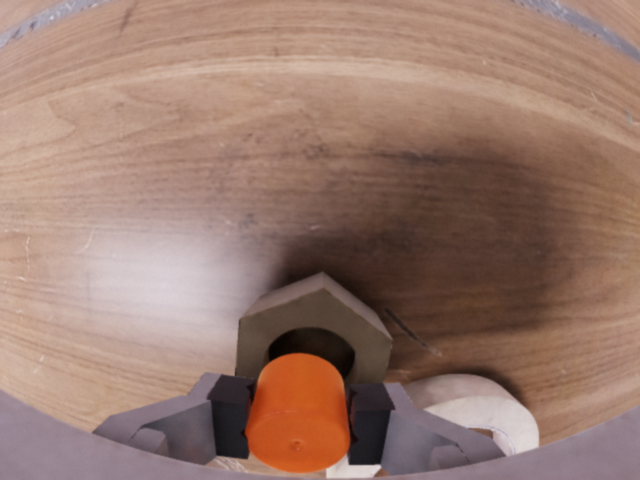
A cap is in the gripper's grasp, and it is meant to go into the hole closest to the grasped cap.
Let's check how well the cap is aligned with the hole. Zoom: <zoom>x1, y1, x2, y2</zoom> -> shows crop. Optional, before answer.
<zoom>150, 250, 380, 480</zoom>
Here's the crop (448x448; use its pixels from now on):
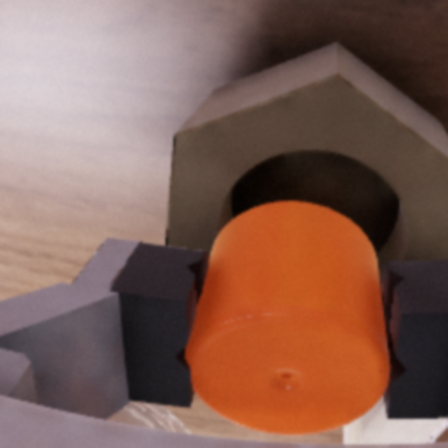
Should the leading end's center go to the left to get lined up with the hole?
no
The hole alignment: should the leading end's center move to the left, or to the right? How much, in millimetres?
right, 2.5 mm
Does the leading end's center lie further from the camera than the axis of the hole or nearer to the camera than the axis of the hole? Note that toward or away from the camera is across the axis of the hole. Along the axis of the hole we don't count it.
further
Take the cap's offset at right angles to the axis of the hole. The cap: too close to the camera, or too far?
Too far
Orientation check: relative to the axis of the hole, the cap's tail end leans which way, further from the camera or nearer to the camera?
further
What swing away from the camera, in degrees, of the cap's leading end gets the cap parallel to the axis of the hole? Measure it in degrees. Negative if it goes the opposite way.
8
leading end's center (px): [293, 269]
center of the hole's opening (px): [312, 238]
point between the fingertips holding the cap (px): [294, 293]
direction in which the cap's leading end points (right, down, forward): [-0.01, -0.19, 0.98]
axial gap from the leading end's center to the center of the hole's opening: 7.7 mm
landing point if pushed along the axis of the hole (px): [296, 248]
